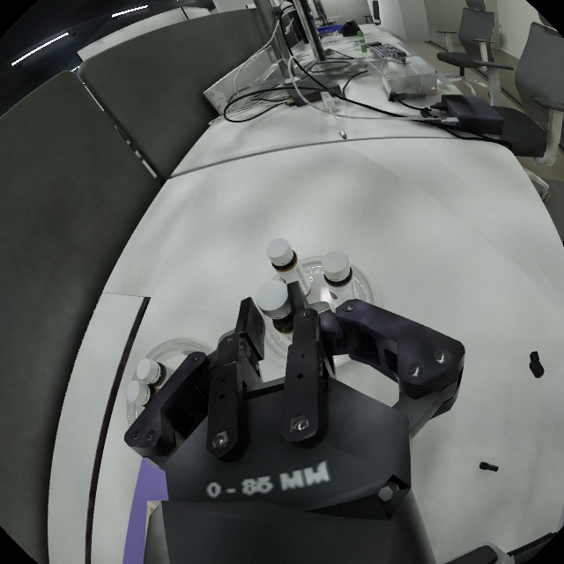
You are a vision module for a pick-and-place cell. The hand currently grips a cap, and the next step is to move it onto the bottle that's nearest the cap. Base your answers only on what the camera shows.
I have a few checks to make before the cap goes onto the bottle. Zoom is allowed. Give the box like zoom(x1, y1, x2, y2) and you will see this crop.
zoom(240, 260, 340, 360)
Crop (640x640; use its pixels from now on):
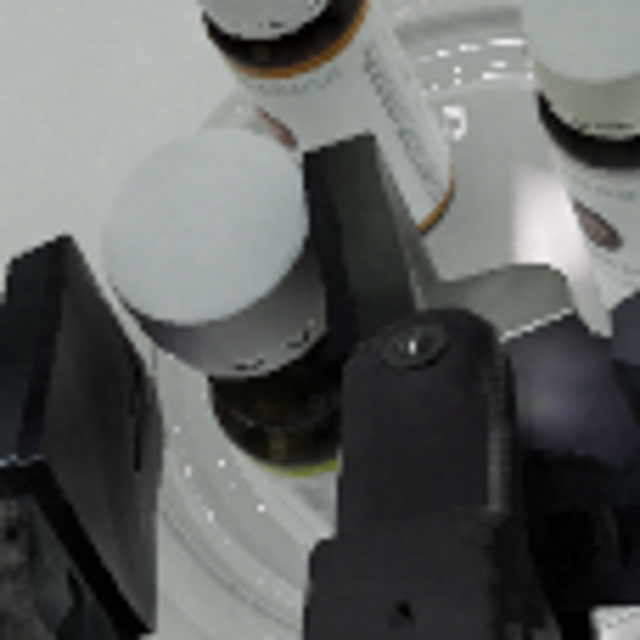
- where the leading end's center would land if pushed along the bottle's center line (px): [330, 391]
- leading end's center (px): [246, 284]
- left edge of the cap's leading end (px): [150, 298]
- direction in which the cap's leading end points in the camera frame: [0.29, 0.51, 0.81]
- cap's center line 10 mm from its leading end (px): [214, 239]
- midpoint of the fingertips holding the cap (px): [236, 273]
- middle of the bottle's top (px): [274, 343]
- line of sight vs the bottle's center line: 31°
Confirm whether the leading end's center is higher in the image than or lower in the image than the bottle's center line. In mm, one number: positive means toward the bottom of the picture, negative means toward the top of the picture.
7.2
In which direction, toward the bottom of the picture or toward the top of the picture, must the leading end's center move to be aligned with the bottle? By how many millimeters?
7.2 mm up
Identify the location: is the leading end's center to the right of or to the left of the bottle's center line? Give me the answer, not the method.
right
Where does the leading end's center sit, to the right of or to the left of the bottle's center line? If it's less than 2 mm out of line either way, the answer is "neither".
right
